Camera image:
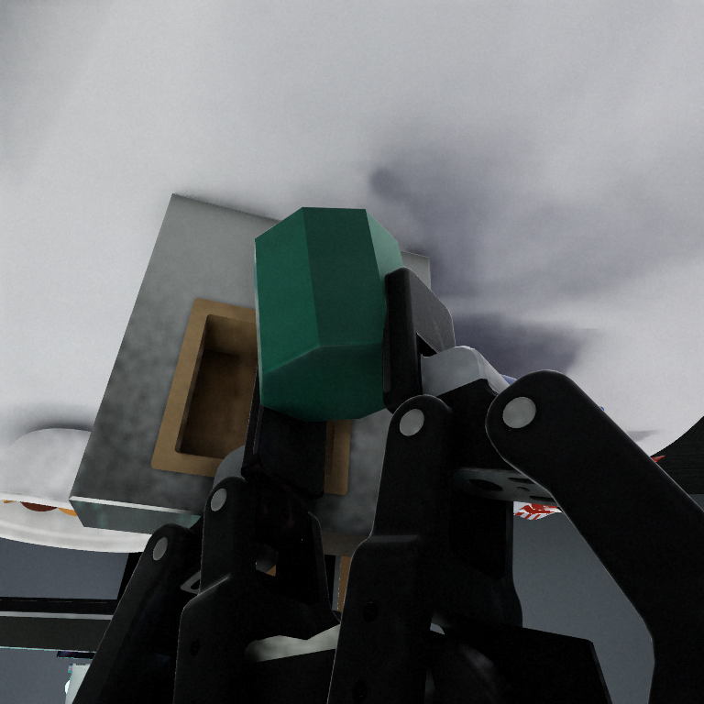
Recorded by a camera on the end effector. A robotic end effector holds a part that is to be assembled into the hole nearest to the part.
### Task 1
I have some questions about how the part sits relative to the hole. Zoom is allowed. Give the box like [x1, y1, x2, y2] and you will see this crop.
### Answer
[170, 150, 600, 580]
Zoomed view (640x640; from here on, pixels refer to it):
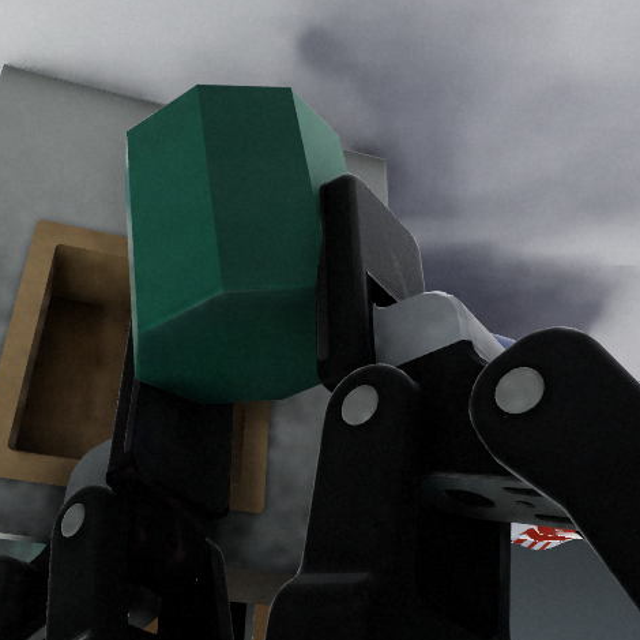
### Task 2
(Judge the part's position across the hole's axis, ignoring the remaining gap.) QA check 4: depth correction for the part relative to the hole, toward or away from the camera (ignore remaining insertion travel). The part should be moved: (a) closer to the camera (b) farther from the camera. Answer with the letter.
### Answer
a
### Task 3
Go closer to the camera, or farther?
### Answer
Closer.
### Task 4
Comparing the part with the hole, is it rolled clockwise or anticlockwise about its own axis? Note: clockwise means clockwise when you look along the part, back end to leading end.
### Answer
Anticlockwise
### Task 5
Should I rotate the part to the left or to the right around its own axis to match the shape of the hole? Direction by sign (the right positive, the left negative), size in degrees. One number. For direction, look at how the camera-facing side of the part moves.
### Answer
-11
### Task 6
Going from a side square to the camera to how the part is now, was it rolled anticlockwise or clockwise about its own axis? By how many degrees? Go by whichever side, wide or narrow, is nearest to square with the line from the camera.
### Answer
18° anticlockwise
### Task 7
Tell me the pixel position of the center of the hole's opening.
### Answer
(144, 357)
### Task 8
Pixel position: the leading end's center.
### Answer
(228, 307)
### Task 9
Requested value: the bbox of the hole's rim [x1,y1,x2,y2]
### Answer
[6, 243, 254, 483]
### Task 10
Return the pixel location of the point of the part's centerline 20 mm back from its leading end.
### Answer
(243, 244)
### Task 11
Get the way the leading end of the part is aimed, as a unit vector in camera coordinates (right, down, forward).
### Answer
[-0.17, 0.53, 0.83]
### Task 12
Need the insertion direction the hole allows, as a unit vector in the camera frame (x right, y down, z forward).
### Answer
[-0.28, 0.50, 0.82]
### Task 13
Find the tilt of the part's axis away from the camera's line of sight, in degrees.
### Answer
32
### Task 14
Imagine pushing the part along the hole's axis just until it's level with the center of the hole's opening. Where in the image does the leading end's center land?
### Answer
(209, 347)
